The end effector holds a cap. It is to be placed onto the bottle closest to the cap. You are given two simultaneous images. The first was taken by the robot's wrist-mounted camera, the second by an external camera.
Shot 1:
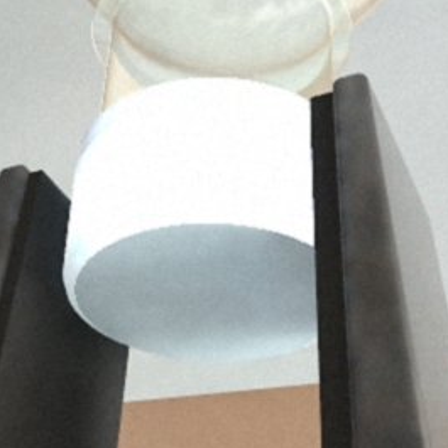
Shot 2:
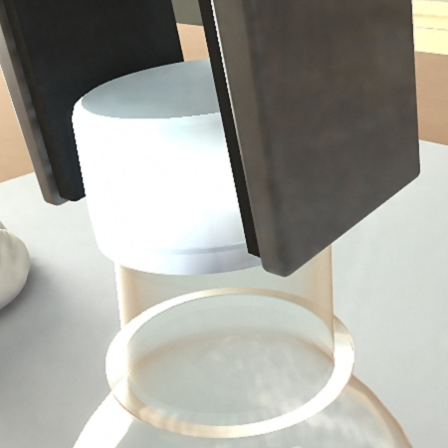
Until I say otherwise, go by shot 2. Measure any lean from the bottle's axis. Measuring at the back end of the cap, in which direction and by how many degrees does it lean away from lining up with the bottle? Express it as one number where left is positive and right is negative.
+3.8°
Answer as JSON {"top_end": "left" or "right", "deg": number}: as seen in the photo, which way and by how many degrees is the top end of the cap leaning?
{"top_end": "left", "deg": 3.8}
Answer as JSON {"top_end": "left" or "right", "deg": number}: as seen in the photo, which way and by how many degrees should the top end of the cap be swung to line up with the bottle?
{"top_end": "right", "deg": 3.8}
